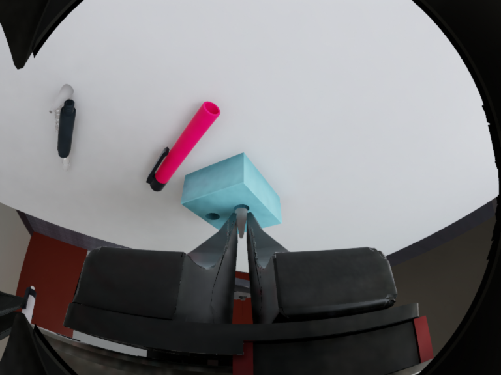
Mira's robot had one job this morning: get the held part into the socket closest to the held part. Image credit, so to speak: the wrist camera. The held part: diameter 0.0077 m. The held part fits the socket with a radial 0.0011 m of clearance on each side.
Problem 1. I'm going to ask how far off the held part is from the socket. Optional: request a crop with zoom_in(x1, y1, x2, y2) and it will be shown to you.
zoom_in(210, 180, 310, 280)
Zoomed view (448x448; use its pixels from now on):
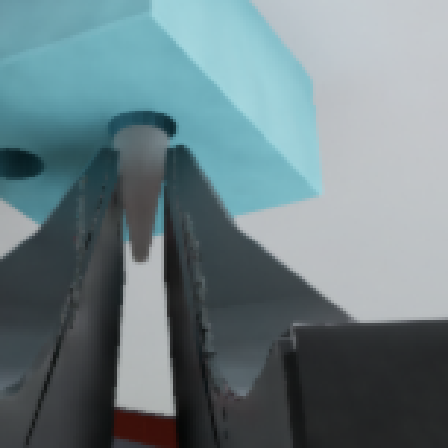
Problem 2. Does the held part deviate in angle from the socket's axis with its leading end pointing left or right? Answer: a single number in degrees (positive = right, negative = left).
0
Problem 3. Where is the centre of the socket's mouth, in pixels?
[142, 128]
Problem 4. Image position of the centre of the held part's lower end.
[141, 139]
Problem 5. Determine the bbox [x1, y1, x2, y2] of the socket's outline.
[107, 110, 176, 145]
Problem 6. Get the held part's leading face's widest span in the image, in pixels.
54
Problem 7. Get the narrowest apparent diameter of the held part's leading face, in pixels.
29
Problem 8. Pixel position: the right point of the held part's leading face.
[168, 139]
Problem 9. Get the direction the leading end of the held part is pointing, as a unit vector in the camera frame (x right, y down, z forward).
[-0.02, -0.79, 0.62]
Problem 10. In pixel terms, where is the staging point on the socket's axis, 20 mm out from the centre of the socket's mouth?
[142, 256]
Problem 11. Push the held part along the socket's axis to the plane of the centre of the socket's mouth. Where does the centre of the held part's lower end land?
[141, 128]
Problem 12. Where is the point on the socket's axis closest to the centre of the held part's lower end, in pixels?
[142, 139]
